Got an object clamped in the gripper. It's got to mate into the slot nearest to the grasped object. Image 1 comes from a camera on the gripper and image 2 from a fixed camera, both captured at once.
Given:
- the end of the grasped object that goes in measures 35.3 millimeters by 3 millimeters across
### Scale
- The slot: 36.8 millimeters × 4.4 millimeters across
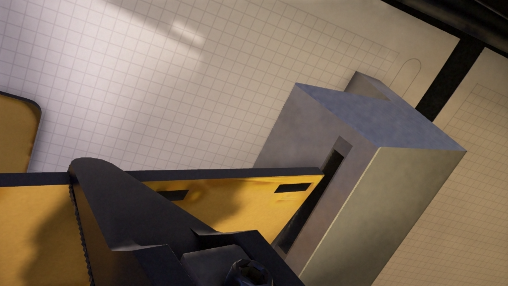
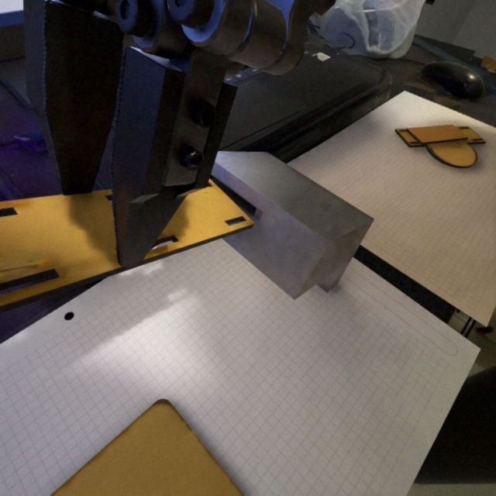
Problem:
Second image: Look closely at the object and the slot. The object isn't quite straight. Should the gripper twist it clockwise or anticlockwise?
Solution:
anticlockwise
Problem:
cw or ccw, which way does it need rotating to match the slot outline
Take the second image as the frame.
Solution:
ccw
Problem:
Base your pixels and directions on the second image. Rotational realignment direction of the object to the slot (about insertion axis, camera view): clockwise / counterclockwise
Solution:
counterclockwise
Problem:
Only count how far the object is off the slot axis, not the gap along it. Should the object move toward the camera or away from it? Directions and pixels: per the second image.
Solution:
away
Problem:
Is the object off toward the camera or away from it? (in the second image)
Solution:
toward
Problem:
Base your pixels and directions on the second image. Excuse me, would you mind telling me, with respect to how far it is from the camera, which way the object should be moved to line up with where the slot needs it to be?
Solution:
Farther from the camera
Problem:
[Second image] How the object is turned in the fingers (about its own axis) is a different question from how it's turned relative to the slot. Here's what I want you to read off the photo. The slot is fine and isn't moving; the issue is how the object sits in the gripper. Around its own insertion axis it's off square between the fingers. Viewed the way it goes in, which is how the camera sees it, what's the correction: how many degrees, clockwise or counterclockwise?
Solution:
9 degrees counterclockwise
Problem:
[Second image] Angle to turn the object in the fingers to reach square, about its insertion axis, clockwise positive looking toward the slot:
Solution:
-9°
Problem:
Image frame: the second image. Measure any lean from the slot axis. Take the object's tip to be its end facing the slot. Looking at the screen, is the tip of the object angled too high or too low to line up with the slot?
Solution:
Too high
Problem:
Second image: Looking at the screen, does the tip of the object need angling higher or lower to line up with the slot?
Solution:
Lower
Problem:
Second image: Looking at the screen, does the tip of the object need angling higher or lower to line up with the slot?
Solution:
Lower
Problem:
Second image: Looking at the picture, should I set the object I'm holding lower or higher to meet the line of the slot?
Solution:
higher
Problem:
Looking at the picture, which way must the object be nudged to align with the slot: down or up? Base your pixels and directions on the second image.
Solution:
Up
